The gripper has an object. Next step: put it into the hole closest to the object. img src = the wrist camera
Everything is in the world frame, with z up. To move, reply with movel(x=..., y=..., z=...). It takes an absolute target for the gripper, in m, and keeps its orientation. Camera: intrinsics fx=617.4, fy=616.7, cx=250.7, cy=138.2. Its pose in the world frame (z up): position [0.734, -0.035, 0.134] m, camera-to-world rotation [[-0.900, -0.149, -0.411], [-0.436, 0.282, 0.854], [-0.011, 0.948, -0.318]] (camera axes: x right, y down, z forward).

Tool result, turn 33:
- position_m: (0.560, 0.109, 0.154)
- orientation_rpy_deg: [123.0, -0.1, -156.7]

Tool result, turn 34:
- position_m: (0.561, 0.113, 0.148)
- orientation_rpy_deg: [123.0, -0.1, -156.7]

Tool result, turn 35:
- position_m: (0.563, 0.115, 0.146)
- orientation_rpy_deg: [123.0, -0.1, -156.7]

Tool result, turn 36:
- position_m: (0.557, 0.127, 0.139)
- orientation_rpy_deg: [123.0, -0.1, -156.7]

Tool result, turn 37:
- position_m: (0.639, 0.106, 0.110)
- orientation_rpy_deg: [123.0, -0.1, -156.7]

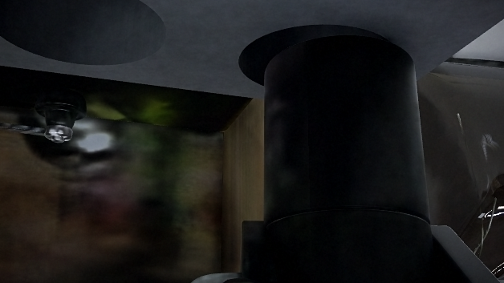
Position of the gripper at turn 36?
(0.557, 0.127, 0.139)
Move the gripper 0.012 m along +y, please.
movel(x=0.639, y=0.118, z=0.110)
